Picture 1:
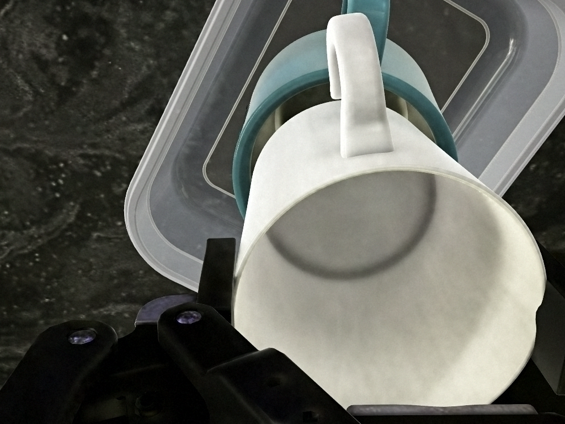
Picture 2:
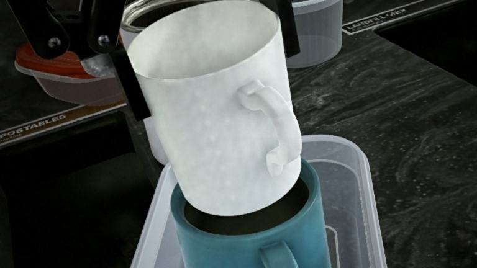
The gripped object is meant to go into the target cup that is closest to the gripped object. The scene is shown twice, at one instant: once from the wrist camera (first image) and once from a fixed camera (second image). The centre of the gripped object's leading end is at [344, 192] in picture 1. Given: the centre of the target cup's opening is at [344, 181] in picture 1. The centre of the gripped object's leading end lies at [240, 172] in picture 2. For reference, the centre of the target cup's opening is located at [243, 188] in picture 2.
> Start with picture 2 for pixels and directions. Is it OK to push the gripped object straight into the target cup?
Not yet. Swing the gripped object's back end 4 degrees right and 4 degrees farther from the camera, pivoting on its leading end. Then slide it straight in.

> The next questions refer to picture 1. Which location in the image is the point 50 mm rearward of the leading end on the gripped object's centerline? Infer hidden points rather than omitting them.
[366, 255]

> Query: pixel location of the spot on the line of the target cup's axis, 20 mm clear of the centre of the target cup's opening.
[345, 203]

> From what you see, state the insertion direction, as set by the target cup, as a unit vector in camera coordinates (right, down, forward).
[0.07, -0.41, 0.91]

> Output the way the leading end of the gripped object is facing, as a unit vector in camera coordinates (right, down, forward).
[-0.03, -0.37, 0.93]

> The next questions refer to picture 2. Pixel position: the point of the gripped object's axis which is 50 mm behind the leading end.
[218, 95]

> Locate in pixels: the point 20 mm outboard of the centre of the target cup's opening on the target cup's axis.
[238, 157]

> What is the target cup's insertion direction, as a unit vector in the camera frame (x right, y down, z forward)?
[0.15, 0.84, 0.52]

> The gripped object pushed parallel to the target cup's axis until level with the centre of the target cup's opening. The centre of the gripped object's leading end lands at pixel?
[243, 187]

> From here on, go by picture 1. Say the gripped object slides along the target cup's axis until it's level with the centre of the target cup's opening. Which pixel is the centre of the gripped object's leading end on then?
[344, 181]

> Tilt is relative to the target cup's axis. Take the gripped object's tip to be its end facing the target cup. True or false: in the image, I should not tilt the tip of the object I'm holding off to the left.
True

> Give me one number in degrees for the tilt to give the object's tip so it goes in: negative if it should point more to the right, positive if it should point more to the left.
-6°
